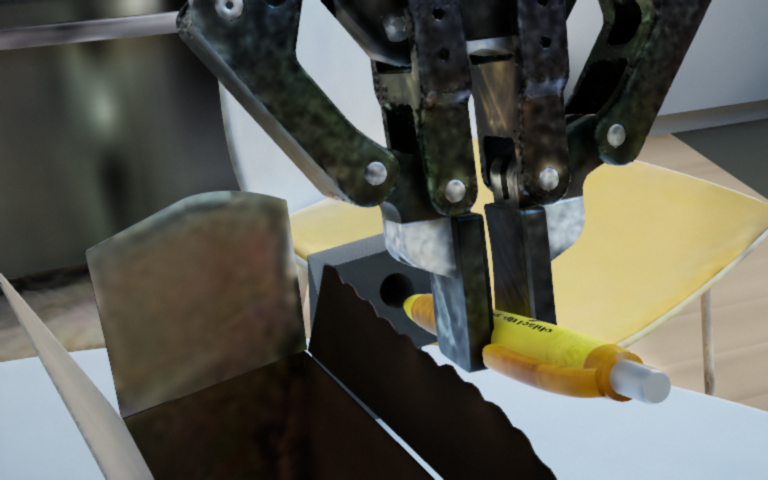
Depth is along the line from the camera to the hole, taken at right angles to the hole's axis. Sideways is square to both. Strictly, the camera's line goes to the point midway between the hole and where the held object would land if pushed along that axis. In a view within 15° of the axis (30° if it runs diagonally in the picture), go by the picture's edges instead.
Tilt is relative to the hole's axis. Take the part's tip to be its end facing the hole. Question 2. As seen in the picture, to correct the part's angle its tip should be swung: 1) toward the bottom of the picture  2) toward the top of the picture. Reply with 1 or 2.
2
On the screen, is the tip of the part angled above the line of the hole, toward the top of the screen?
No
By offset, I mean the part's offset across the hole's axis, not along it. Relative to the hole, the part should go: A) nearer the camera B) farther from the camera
A
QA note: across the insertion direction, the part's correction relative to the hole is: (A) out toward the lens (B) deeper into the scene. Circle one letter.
A
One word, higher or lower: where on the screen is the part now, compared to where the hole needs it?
lower
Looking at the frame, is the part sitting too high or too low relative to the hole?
Too low
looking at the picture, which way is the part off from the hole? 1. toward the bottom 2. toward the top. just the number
1
